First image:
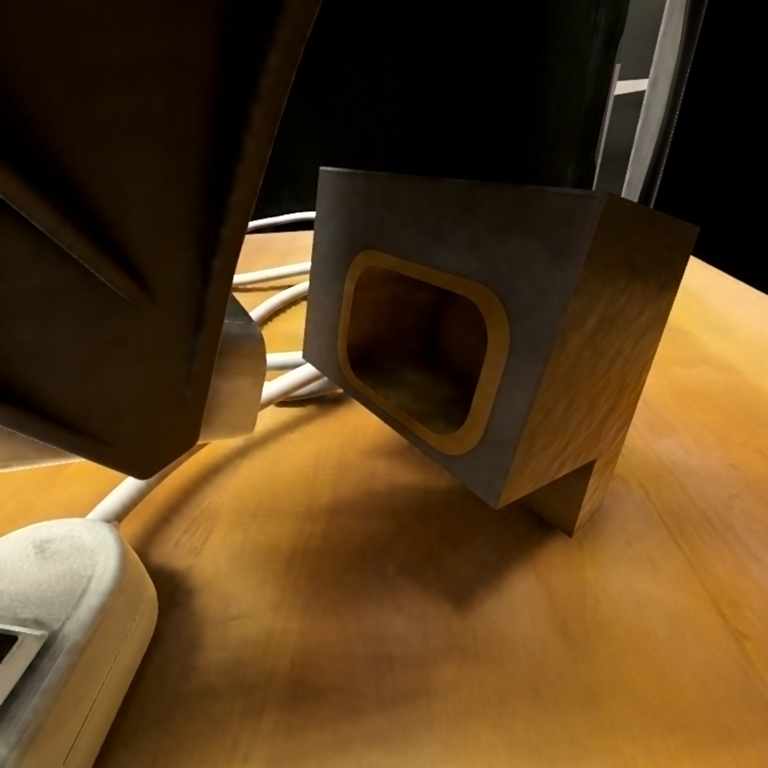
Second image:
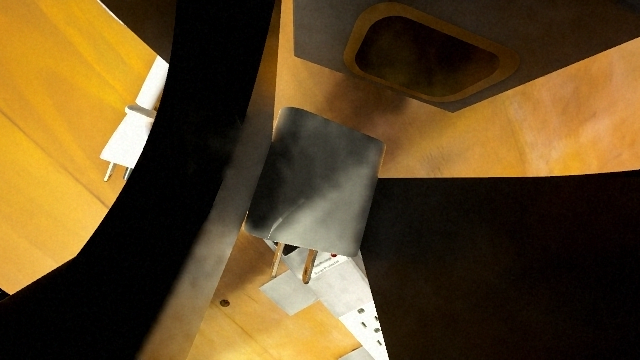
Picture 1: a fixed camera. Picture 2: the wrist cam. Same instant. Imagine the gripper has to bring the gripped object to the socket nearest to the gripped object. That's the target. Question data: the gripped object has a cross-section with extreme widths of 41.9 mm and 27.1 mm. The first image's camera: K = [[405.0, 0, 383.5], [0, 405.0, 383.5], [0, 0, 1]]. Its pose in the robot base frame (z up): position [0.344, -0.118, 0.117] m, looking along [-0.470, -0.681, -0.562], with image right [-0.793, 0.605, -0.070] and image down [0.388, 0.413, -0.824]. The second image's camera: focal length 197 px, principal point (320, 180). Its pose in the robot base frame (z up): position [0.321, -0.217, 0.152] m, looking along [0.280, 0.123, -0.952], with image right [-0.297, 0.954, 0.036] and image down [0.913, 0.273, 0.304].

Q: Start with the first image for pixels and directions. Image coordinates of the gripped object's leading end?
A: (228, 351)
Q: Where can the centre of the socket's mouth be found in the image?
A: (403, 345)
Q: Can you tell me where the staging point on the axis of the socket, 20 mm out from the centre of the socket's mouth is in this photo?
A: (330, 351)
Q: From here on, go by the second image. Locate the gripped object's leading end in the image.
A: (330, 134)
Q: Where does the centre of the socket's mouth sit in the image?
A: (418, 65)
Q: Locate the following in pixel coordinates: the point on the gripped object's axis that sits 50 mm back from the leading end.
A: (294, 259)
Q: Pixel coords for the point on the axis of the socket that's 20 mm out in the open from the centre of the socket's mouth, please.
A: (404, 116)
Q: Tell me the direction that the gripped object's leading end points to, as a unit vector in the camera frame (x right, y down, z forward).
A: [0.28, -0.96, 0.09]
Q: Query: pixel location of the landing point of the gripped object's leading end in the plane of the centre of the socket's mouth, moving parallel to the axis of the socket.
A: (352, 56)
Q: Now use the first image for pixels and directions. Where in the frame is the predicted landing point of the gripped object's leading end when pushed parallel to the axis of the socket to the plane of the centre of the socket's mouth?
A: (344, 342)
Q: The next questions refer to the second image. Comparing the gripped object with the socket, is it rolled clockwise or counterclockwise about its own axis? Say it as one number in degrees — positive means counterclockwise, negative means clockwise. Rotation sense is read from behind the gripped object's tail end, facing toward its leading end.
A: -8.0
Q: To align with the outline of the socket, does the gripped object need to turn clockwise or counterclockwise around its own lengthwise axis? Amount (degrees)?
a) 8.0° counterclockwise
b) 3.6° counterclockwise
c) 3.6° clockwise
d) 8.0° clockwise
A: a
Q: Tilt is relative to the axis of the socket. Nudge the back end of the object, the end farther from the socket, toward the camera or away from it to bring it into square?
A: Away from it
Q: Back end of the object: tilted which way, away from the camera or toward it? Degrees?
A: Toward the camera, 3.9°
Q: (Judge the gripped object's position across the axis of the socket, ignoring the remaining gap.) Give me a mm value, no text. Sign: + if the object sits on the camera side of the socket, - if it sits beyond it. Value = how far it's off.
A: -1.4
